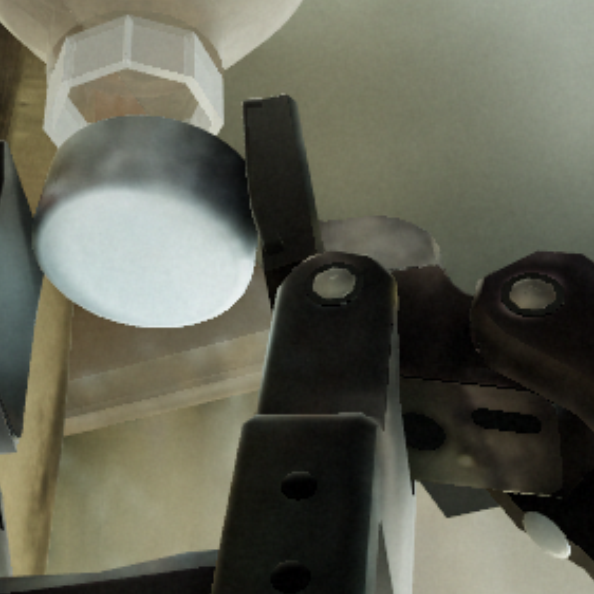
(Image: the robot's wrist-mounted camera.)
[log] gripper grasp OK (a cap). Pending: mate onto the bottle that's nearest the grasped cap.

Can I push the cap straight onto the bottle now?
No. Tilt the cap's back end 9.5 degrees right, pivoting on its leading end. Shift the cap 3.3 mm left and 7.7 mm towards the camera. Then push it straight on.
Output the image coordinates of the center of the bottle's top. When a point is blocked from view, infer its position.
(132, 126)
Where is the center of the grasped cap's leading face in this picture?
(155, 192)
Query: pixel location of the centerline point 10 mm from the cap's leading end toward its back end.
(142, 246)
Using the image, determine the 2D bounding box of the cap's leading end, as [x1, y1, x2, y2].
[50, 112, 263, 264]
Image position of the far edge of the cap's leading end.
(152, 262)
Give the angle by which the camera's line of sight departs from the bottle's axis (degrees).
45.3
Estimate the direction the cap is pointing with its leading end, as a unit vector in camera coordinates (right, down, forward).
[0.19, -0.70, 0.69]
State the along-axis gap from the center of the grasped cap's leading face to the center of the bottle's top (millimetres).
5.1
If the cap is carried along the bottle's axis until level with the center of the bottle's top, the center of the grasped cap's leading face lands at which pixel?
(155, 165)
